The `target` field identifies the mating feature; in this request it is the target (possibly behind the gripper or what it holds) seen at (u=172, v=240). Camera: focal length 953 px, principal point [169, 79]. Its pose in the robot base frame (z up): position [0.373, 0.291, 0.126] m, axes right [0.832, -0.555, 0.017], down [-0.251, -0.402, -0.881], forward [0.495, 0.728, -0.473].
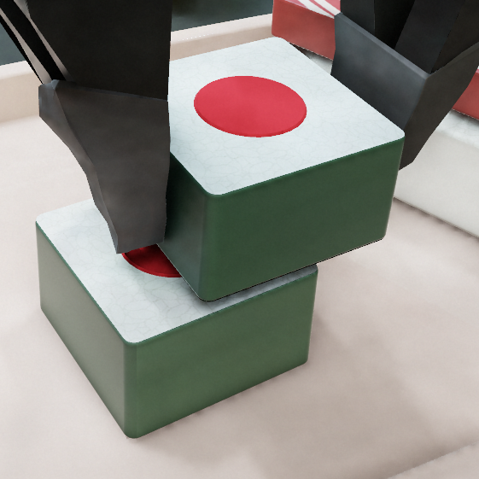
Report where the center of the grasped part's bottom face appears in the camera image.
[240, 206]
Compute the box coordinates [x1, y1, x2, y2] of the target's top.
[30, 160, 325, 346]
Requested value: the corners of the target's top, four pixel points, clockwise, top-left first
[30, 214], [205, 160], [325, 268], [128, 346]
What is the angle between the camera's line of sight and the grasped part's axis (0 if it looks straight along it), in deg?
51.9
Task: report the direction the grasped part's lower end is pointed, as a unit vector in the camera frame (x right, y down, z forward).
[-0.04, 0.86, 0.51]
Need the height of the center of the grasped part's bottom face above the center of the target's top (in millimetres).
3.4
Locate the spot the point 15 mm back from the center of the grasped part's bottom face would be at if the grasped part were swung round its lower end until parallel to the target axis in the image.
[245, 133]
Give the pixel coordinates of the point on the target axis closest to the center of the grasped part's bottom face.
[172, 224]
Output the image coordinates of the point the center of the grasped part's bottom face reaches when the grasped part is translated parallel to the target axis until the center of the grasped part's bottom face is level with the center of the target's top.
[239, 222]
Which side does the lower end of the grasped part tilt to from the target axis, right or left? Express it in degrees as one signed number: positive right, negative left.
-1.4
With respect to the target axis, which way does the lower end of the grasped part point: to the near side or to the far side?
Far side
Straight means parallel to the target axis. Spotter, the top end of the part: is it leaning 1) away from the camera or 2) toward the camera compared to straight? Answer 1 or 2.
2
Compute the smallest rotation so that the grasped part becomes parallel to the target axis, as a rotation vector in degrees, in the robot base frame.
[-3, 0, 0]
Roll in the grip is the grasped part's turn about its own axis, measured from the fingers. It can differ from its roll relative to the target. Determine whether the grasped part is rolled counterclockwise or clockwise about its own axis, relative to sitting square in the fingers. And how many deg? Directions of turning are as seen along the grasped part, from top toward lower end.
2.3° counterclockwise
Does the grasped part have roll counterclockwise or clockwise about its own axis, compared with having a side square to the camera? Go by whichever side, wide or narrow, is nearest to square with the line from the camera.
Counterclockwise
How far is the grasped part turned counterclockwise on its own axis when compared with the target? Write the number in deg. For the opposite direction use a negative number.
-1.6
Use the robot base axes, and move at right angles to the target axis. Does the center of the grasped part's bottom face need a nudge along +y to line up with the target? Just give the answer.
Yes
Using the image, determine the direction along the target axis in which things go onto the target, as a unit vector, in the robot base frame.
[0.00, 0.00, -1.00]
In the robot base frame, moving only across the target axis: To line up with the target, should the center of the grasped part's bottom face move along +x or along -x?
-x
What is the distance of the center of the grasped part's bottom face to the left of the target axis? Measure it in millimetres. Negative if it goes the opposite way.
-11.6
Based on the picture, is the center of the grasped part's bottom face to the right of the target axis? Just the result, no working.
Yes
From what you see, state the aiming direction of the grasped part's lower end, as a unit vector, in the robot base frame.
[0.01, 0.05, -1.00]
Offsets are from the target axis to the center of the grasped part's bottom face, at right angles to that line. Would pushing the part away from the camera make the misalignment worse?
Yes
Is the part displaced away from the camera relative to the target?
Yes
